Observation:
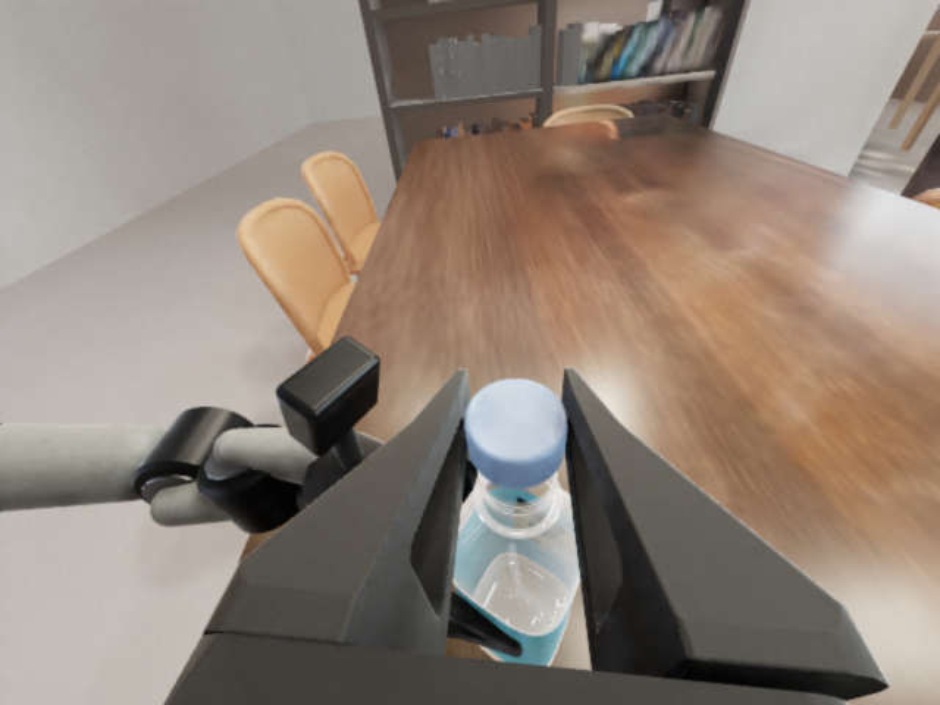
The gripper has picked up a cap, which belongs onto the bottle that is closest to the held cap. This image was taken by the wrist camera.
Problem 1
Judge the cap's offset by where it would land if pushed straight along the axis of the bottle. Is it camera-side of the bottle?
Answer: No.
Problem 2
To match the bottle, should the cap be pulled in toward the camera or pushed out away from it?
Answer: Pulled in
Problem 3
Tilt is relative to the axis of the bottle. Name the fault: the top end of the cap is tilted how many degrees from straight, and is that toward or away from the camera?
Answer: 5 degrees toward the camera
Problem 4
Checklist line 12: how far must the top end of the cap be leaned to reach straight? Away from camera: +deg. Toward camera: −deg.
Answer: 5°
